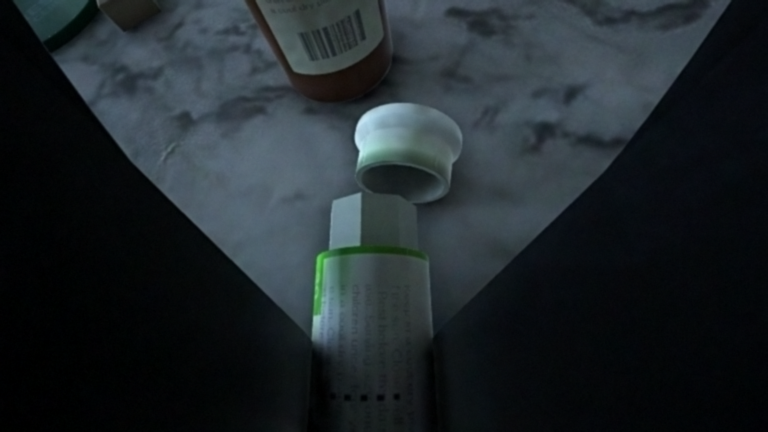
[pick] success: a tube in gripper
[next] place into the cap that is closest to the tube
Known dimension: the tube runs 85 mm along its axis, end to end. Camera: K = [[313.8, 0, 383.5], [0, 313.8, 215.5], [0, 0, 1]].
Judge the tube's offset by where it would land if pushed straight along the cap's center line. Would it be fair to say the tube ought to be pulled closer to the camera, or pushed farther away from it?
pushed

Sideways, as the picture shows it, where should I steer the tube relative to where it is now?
Further right

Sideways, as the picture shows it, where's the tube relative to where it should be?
Too far left

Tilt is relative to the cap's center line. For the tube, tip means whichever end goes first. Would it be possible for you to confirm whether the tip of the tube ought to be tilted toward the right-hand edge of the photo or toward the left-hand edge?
It ought to be tilted toward the right-hand edge.
